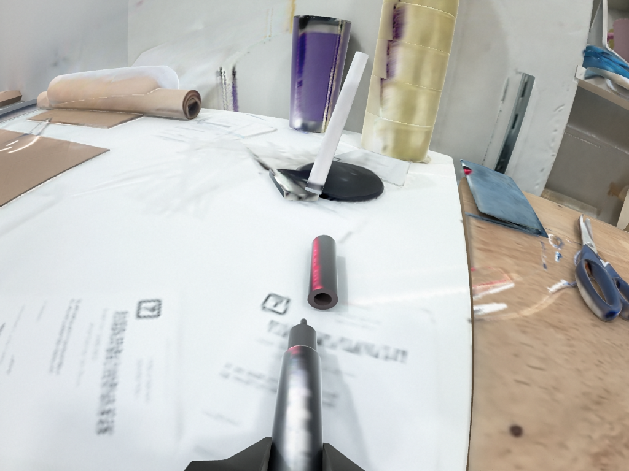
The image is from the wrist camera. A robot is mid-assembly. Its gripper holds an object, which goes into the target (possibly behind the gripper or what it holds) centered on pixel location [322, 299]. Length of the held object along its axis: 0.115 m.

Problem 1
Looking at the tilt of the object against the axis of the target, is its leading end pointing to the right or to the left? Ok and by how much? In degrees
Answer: 1° left
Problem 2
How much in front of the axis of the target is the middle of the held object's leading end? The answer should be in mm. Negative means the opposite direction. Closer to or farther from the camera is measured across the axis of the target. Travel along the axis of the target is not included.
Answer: 4.4
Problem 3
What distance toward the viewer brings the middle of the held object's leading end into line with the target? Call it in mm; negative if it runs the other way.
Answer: -4.4
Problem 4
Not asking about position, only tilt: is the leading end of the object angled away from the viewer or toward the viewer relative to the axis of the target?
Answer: away
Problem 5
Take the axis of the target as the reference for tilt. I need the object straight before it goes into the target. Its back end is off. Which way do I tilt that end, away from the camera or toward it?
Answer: Away from the camera.
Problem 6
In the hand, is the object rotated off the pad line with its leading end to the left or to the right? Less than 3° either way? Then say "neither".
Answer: neither
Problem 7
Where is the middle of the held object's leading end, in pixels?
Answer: (303, 320)
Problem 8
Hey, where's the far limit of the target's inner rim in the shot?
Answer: (322, 305)
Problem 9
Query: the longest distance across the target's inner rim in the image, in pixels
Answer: 18
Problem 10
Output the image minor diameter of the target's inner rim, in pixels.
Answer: 13
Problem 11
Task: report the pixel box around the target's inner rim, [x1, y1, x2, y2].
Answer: [313, 292, 331, 305]
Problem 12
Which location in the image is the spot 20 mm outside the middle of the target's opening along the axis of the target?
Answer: (322, 330)
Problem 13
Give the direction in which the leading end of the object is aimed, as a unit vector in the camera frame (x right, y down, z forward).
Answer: [0.00, -0.27, 0.96]
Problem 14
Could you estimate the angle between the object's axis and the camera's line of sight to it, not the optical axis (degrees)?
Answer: 31
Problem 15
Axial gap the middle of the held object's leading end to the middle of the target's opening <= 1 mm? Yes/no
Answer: no
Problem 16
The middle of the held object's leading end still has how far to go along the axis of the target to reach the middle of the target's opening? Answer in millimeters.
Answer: 18.4 mm
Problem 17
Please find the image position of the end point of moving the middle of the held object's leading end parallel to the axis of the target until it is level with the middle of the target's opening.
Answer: (305, 292)
